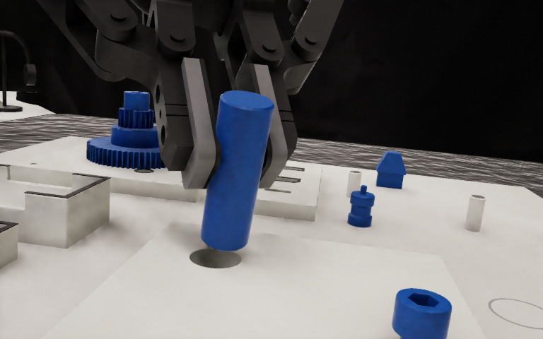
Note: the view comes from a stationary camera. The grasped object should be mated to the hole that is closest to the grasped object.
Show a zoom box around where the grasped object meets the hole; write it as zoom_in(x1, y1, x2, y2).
zoom_in(60, 30, 340, 310)
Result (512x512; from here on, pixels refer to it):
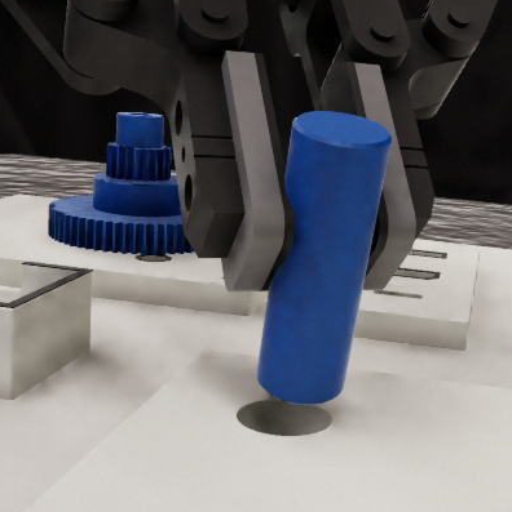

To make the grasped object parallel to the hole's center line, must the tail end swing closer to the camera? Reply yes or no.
no

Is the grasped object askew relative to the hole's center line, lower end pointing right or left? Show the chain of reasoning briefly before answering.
Lower end at (300, 380)
30 mm back along its center line: (325, 232)
If it were straight, that would be at (312, 217)
The difference has a component of 13.2 px right
At about 5.88 px/mm, that's 13.2 / 5.88 = 2.2 mm
Its tail end leans asin(2.2 / 30) = 4° that way, so its lower end points left
Final answer: left

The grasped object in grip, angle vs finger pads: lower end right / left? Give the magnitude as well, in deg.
right, 1°

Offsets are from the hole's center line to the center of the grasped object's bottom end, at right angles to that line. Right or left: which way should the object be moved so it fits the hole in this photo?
left

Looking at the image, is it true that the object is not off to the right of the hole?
No

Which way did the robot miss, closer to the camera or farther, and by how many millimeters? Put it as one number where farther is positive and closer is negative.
+2.3 mm

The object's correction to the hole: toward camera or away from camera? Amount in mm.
Toward camera, 2.3 mm.
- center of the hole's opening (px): (284, 415)
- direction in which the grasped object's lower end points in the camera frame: [-0.18, 0.89, 0.42]

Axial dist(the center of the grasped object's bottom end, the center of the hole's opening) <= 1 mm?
no
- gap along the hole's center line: 6.0 mm
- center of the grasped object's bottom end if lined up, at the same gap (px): (287, 384)
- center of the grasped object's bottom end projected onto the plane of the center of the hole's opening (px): (297, 411)
